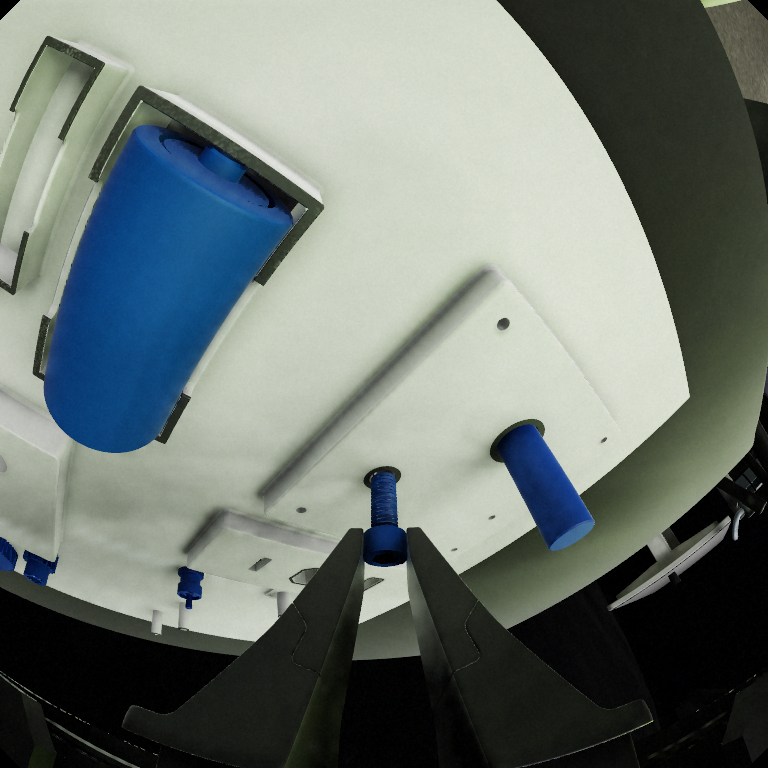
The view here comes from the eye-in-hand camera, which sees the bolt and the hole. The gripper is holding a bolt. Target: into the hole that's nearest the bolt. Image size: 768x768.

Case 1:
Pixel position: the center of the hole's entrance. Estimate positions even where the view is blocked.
(382, 478)

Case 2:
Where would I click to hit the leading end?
(383, 479)

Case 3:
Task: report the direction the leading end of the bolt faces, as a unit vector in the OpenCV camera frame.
[-0.02, -0.63, 0.78]

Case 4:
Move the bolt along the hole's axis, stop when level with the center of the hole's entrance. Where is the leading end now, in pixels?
(382, 475)

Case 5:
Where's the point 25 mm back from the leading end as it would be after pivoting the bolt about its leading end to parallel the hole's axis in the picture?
(400, 546)

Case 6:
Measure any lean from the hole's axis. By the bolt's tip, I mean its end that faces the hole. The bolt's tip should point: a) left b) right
a

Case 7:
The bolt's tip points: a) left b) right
b

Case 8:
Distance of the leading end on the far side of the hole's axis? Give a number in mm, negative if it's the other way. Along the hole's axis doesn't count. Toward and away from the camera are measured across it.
-1.8

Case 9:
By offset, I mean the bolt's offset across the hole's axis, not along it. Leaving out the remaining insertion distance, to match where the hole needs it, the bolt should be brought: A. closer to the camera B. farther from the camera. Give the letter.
B
